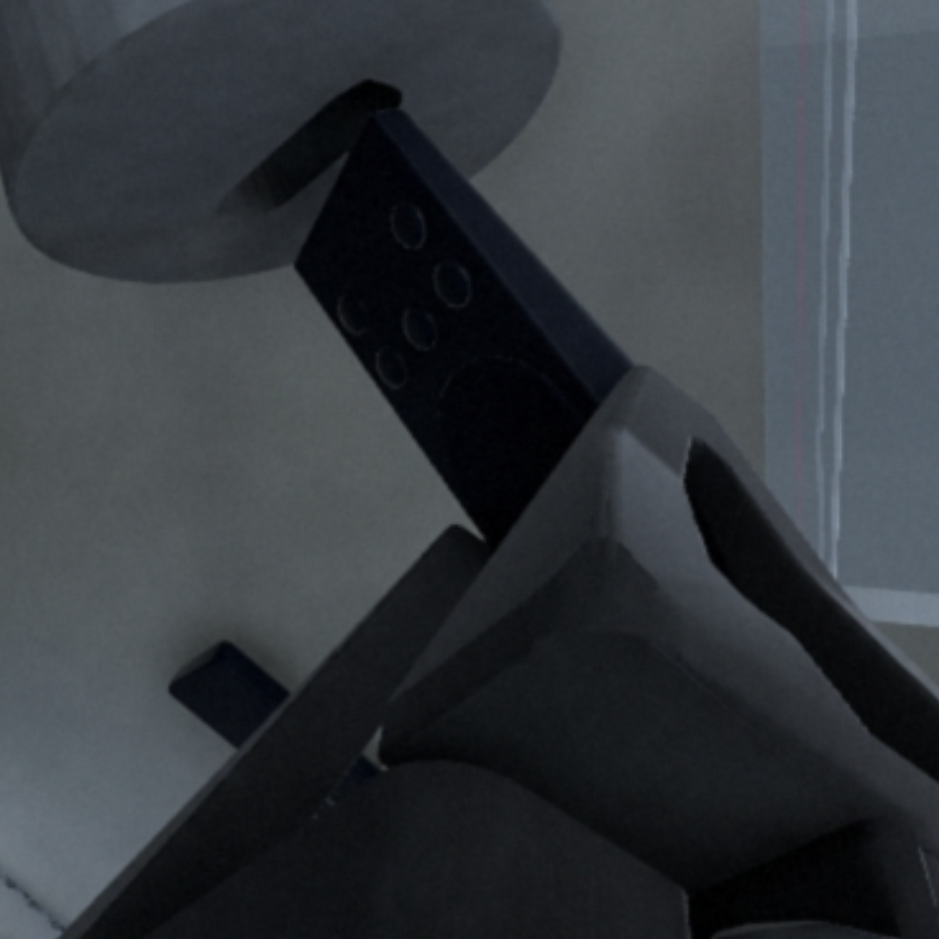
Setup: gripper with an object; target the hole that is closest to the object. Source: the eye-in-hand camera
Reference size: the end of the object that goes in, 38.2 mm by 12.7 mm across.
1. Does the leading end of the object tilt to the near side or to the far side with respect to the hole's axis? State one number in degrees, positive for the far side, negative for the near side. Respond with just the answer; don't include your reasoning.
0.6
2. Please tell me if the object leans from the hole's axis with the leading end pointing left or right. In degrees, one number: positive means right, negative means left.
-14.4
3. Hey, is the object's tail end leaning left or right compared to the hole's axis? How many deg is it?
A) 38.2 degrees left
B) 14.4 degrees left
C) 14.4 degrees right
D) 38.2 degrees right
C
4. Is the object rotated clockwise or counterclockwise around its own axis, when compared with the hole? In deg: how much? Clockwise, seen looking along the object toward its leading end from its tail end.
18.3 degrees counterclockwise
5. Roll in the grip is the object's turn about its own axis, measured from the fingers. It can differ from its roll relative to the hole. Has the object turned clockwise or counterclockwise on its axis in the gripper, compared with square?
counterclockwise
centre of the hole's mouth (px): [307, 155]
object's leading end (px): [346, 188]
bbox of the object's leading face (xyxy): [291, 104, 402, 263]
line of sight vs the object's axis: 65.8 degrees
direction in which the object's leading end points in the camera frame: [-0.58, -0.76, 0.28]
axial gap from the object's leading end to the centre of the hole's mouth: 8.0 mm
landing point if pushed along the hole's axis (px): [330, 146]
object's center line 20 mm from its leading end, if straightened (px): [390, 297]
